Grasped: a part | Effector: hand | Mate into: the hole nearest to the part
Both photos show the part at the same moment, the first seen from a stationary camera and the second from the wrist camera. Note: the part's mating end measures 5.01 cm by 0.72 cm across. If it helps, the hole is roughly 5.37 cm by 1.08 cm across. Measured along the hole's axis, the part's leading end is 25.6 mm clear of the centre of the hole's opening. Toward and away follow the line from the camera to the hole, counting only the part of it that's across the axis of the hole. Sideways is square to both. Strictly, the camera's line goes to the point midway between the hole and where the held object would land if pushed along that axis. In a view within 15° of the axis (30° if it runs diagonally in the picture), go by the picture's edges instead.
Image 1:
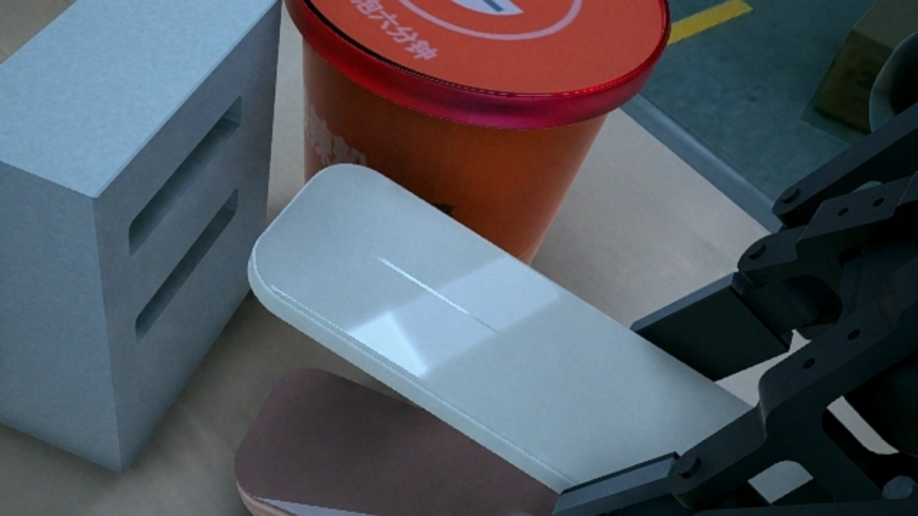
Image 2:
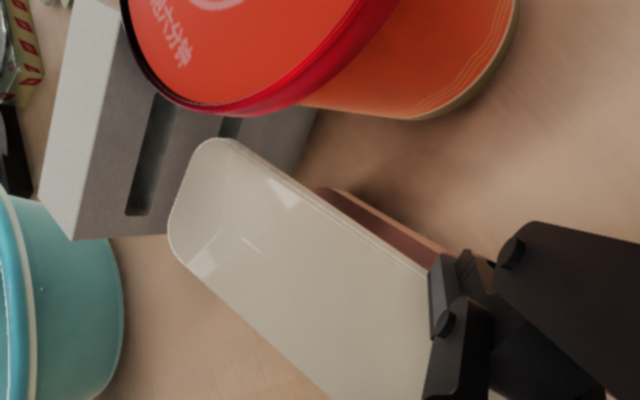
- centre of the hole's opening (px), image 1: (189, 170)
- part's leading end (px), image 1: (285, 210)
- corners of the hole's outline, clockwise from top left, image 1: (242, 92), (240, 124), (130, 258), (127, 226)
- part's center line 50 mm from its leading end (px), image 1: (462, 321)
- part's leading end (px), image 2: (185, 186)
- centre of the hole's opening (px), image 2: (151, 157)
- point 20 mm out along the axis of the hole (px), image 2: (177, 178)
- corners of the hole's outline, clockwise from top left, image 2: (155, 89), (181, 95), (148, 215), (123, 216)
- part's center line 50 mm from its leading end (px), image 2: (285, 265)
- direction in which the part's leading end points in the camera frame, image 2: [-0.77, -0.52, 0.37]
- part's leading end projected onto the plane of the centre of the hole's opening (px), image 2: (152, 158)
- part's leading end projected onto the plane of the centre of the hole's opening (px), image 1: (188, 172)
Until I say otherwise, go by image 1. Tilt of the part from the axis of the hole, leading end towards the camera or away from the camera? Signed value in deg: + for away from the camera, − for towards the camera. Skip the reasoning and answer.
-4
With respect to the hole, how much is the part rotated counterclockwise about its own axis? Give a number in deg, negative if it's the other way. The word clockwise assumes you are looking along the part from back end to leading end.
-1
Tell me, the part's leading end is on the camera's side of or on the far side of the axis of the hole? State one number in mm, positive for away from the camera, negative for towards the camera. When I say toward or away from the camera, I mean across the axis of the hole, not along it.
0
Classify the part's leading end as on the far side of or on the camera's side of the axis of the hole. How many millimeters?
0 mm
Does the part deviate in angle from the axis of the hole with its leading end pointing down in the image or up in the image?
up
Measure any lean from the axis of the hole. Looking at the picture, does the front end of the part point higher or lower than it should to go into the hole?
higher
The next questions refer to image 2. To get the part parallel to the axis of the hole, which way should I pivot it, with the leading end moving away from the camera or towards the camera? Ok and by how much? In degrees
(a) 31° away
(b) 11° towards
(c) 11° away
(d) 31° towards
c
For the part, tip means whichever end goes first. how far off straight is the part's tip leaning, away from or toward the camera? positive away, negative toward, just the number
-11°
